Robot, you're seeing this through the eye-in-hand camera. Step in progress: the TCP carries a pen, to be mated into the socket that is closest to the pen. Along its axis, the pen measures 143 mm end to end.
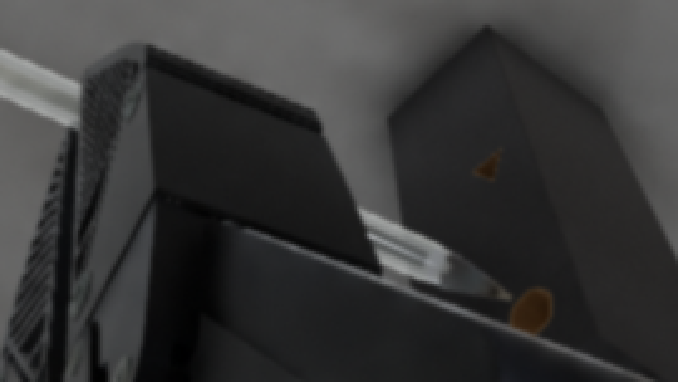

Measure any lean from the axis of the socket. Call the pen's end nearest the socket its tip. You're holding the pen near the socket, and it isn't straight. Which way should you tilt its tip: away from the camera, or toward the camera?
away
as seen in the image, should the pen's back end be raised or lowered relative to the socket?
it should be raised.
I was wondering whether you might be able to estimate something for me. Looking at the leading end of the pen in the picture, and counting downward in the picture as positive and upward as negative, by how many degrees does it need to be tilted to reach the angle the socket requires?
+10°
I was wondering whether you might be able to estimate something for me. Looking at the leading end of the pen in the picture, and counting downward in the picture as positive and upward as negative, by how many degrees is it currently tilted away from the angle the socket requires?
-10°
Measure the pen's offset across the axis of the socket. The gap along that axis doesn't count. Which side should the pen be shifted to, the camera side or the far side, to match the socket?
The camera side, 4.2 mm.
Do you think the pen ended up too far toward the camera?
No
